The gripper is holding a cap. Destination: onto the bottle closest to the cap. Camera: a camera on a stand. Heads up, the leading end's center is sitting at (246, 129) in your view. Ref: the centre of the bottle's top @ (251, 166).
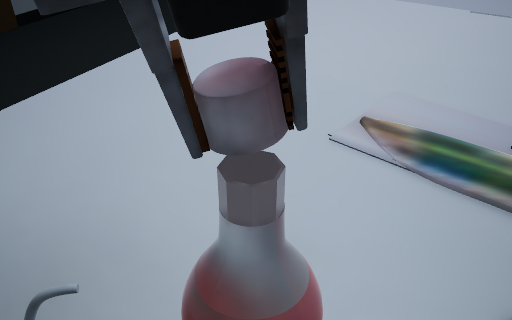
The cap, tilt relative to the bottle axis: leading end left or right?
Right

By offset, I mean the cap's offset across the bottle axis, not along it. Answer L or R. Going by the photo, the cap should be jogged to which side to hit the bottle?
R

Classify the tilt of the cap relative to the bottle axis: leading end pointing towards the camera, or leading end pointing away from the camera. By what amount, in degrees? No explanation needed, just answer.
Away, 2°

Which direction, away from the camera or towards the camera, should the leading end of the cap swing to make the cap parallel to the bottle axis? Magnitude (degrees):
Towards, 2°

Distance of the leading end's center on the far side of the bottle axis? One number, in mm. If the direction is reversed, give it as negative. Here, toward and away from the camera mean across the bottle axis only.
11.9

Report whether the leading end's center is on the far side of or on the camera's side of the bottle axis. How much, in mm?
Far side, 11.9 mm

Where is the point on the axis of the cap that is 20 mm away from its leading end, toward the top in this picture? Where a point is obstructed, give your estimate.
(235, 81)

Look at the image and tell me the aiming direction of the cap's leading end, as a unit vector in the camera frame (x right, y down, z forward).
[0.19, 0.79, 0.58]

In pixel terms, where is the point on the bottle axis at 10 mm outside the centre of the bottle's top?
(251, 143)

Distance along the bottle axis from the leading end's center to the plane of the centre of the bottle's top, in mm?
8.4 mm

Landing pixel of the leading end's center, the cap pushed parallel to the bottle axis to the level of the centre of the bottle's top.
(246, 149)
